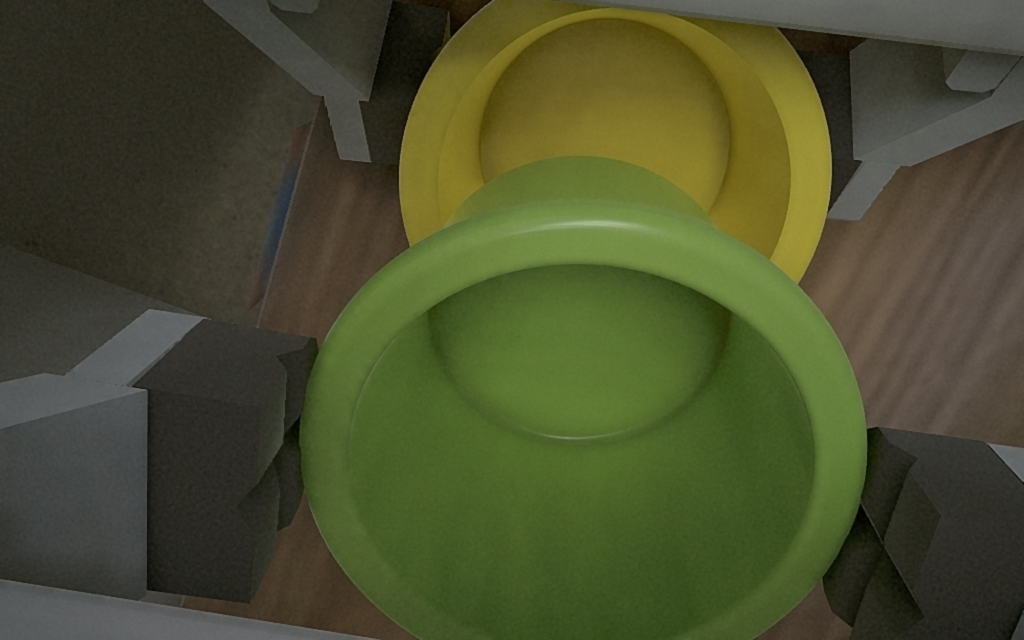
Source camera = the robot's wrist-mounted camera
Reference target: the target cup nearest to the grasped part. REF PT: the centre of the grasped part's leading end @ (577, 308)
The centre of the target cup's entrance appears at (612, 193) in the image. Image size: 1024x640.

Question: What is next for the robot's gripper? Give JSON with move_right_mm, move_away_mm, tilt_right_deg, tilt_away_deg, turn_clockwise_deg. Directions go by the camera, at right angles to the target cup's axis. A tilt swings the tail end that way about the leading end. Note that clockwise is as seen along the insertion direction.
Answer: {"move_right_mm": 5.3, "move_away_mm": -13.0, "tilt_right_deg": 1, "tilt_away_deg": -5, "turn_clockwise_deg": 0}
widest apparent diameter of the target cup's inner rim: 357 px
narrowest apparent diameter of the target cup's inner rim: 343 px
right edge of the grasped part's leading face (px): (737, 297)
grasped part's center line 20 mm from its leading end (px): (577, 386)
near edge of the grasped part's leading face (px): (565, 154)
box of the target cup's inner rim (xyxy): [437, 9, 791, 355]

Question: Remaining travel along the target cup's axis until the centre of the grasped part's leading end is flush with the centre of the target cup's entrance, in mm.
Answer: Unclear when looking along the axis: probably 0 to 12 mm. A side view would help.
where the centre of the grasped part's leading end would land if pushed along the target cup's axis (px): (577, 294)
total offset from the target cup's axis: 14 mm
